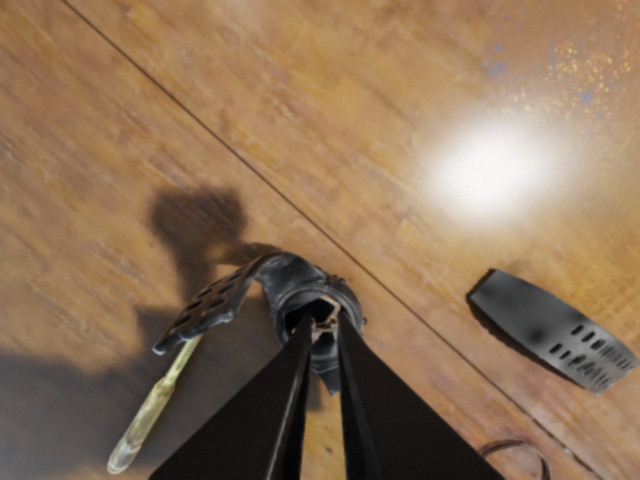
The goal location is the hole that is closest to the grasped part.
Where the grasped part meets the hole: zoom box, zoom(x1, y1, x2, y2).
zoom(260, 250, 410, 400)
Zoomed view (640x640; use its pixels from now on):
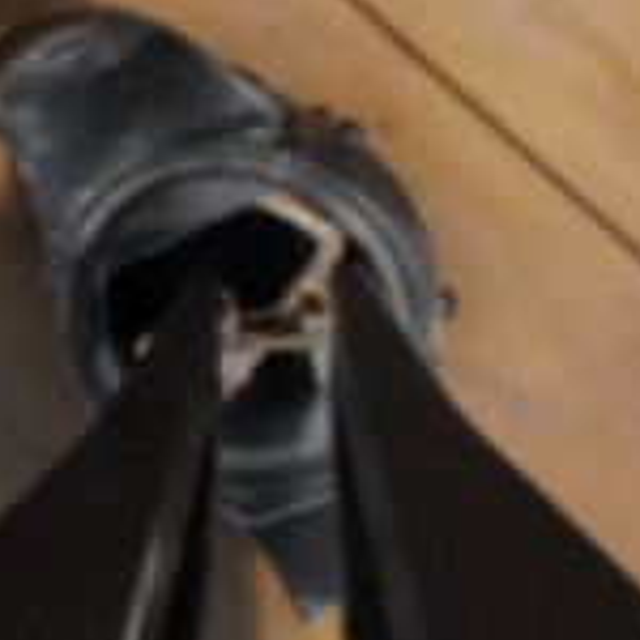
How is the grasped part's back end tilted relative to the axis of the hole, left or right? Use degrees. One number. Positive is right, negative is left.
8
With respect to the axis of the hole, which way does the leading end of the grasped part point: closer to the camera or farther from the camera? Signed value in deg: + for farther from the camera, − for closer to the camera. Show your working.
If it were straight, the grasped part would be seen about 32° from end-on
It's seen about 53° from end-on
Its back end leans 53 - 32 = 21° farther from the camera, so its leading end points closer to the camera
=> -21
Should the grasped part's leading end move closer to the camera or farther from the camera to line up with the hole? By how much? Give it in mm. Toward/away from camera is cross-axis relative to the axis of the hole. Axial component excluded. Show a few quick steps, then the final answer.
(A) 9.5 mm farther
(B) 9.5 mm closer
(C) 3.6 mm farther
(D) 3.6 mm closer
Leading end at (274, 323), hole at (237, 325)
Gap along the axis ≈ 3.5 mm
Pushed straight in, it lands at (277, 306)
Its miss has a component of 27.9 px closer to the camera
Scale that way ≈ 7.67 px/mm
Offset = 27.9 / 7.67 = 3.6 mm
=> C
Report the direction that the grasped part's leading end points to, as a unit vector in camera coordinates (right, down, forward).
[0.03, -0.53, 0.85]
